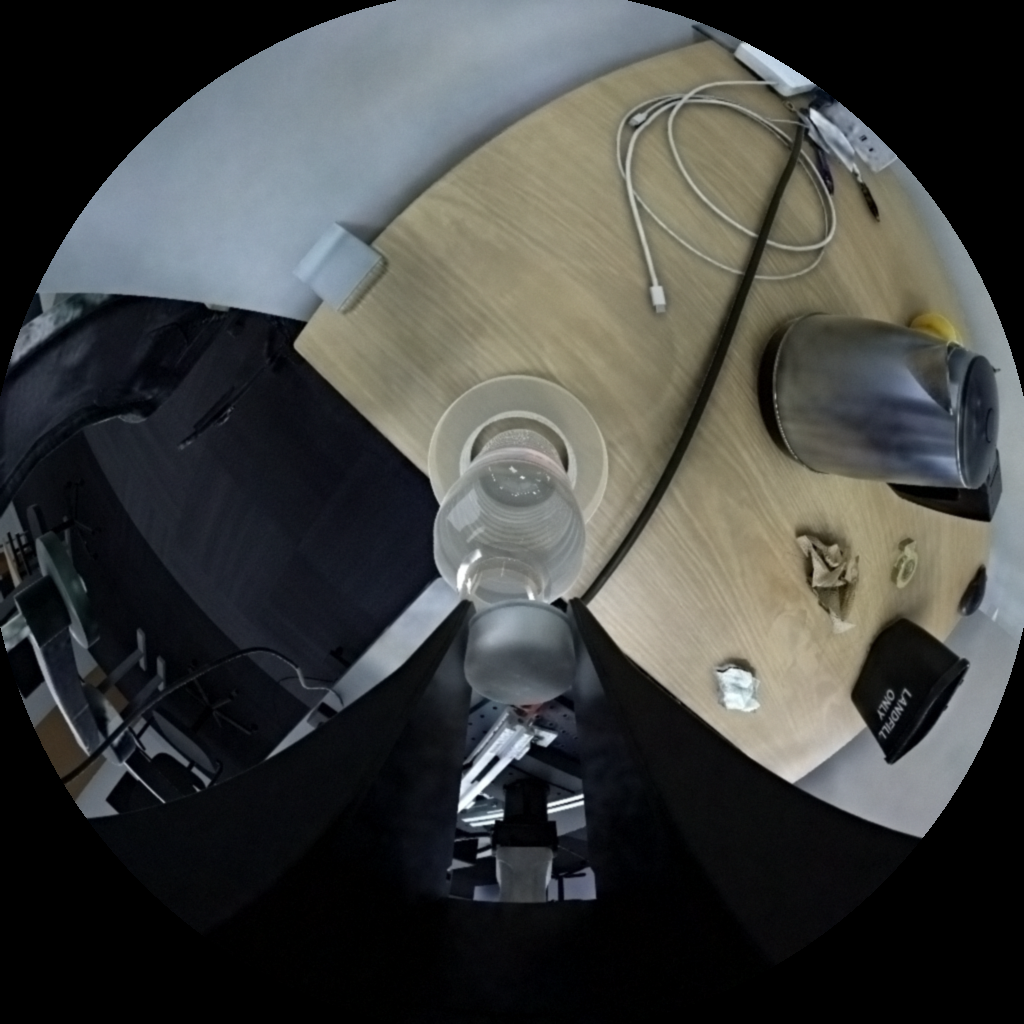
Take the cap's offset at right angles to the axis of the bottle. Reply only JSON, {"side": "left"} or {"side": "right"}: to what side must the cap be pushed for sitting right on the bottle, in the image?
{"side": "left"}
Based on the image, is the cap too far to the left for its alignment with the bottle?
No
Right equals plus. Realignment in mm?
-6.2 mm
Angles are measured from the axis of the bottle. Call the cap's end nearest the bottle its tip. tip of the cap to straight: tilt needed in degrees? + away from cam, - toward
+8°
